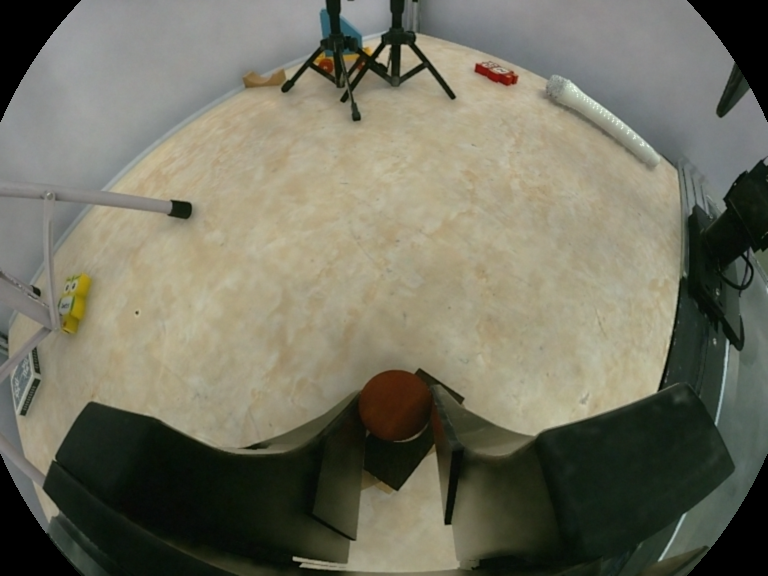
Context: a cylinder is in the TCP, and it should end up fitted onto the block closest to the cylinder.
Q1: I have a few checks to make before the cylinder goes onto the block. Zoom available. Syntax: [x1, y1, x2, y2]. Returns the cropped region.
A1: [280, 290, 560, 570]
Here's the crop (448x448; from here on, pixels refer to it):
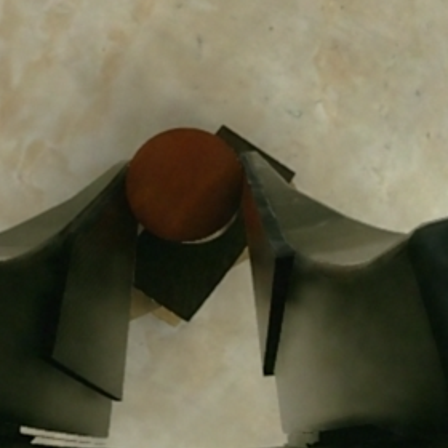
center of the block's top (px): (206, 224)
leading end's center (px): (192, 196)
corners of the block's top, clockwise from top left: (222, 122), (298, 172), (188, 324), (110, 270)
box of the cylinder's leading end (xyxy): [145, 150, 241, 243]
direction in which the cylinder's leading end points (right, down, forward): [0.13, 0.52, 0.85]
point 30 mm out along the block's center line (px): (216, 229)

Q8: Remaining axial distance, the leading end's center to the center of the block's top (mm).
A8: Hard to tell from nearly end-on: about 0 to 7 mm. A look from the side would settle it.
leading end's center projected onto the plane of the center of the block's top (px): (192, 196)

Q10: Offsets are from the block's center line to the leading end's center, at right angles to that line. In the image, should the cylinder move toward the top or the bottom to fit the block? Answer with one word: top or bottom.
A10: bottom

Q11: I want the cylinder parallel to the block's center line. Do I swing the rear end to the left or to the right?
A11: right

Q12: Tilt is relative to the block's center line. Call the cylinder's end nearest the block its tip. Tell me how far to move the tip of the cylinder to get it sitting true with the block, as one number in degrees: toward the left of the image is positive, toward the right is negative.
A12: 7°

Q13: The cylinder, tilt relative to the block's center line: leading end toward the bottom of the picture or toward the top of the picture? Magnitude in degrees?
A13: 6° down

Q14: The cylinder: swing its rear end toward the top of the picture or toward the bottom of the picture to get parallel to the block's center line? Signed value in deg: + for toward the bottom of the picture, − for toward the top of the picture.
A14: 6

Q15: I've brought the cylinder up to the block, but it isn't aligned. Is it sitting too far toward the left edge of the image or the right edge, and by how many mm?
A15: The left edge, 4.5 mm

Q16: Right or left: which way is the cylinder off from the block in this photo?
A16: It's off to the left.
